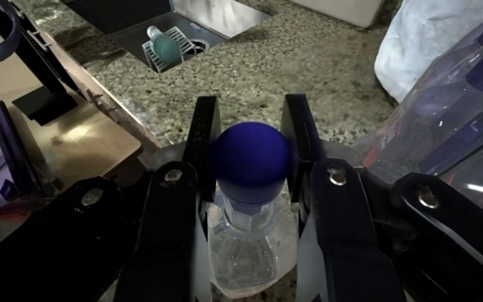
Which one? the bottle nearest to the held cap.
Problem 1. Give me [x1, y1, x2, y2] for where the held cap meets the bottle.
[180, 120, 300, 240]
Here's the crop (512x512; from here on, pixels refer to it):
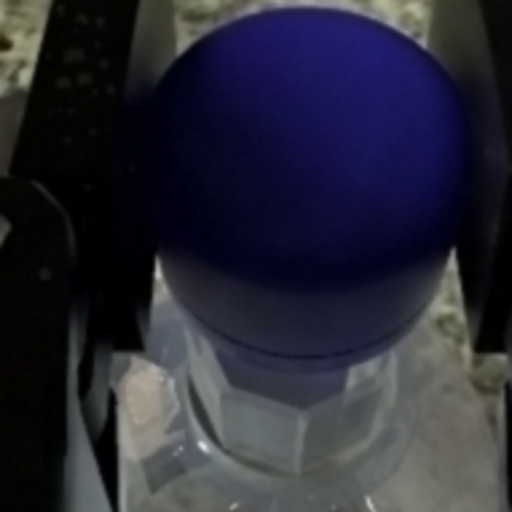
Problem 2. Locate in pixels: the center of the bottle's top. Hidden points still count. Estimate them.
[294, 314]
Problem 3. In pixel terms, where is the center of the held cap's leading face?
[301, 236]
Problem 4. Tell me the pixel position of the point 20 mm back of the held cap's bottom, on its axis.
[308, 119]
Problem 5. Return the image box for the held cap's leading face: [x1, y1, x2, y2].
[157, 119, 445, 375]
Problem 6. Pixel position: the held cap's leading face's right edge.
[446, 248]
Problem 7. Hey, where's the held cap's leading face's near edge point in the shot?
[290, 374]
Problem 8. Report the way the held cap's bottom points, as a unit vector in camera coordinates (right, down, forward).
[0.01, 0.58, 0.81]
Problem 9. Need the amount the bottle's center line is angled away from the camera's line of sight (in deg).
25 degrees
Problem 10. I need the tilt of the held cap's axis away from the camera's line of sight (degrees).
29 degrees
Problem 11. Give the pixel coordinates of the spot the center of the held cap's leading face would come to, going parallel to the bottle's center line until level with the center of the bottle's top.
[297, 282]
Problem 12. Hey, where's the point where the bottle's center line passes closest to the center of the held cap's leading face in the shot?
[298, 269]
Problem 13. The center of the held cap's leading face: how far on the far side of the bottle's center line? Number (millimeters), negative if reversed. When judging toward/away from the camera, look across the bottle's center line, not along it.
4
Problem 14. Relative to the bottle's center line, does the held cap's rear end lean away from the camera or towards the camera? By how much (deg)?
0 degrees
